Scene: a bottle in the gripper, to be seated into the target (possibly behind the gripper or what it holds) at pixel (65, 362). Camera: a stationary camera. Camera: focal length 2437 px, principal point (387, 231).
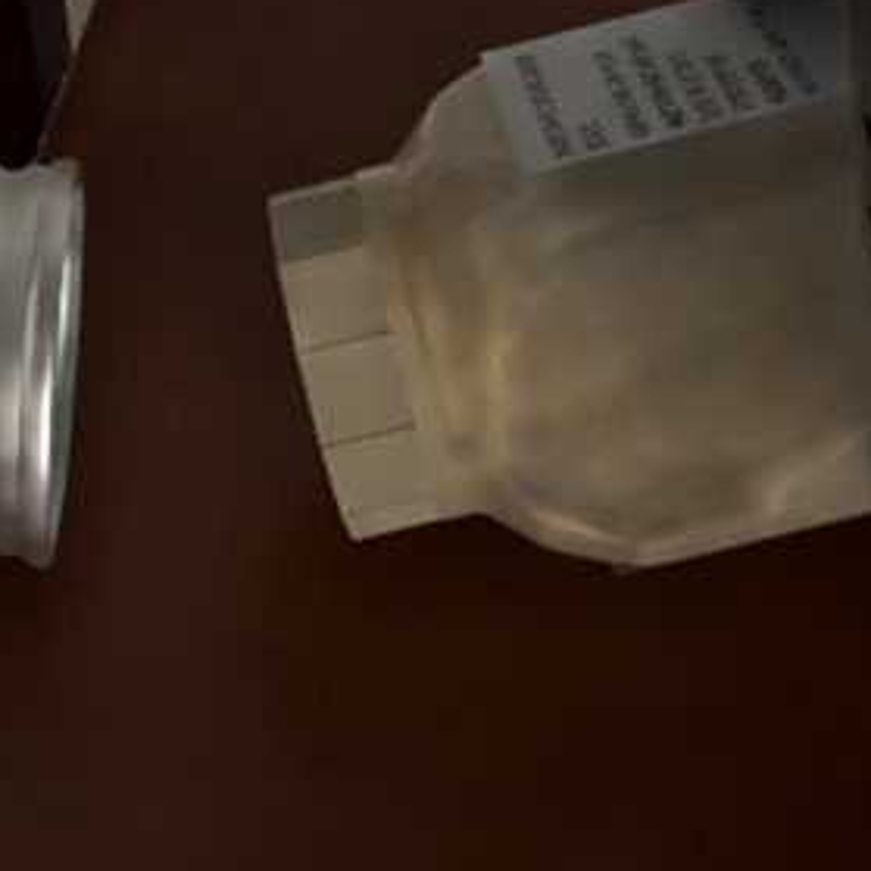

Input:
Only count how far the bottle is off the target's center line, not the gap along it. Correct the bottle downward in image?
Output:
Yes

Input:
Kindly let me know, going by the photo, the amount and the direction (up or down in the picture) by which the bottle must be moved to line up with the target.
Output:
Down, 1.1 mm

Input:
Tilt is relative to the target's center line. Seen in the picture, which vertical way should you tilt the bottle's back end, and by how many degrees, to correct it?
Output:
Down, 18°

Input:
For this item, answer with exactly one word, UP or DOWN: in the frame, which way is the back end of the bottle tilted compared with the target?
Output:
UP

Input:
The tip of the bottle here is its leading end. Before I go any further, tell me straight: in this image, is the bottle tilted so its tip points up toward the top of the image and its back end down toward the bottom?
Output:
No

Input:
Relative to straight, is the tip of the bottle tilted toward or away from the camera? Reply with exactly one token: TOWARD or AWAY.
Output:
AWAY

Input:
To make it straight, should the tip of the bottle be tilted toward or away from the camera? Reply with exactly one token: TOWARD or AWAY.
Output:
TOWARD
